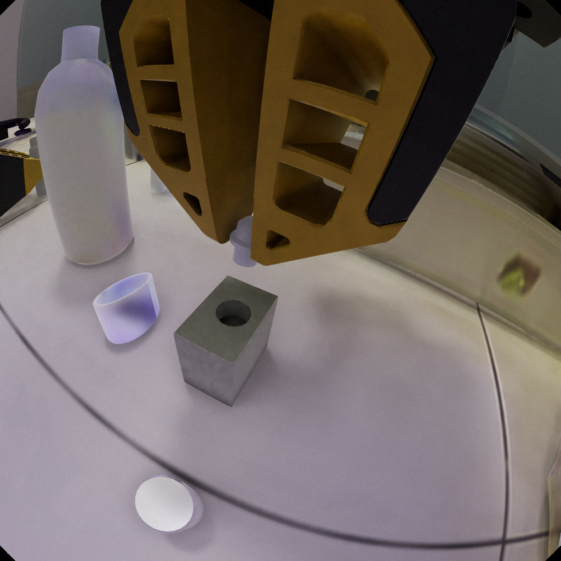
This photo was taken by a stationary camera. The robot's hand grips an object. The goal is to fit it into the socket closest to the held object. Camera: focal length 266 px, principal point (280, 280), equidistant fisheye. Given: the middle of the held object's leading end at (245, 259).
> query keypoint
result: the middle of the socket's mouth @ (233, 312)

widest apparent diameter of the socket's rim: 36 px
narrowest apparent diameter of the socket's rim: 26 px
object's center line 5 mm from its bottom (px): (248, 244)
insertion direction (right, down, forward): [-0.17, 0.76, 0.63]
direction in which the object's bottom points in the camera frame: [-0.26, 0.76, 0.59]
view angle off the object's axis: 55.9 deg
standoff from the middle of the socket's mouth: 20.1 mm
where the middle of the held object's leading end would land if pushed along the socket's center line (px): (240, 308)
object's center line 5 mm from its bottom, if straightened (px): (246, 244)
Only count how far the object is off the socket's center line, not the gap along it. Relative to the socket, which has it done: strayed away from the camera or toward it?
away
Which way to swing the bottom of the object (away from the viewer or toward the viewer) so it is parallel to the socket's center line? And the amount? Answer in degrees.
1.4 deg away
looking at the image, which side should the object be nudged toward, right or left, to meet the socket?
left
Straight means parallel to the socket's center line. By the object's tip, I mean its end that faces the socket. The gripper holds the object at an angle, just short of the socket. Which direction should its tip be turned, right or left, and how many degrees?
Right, 5.5 degrees
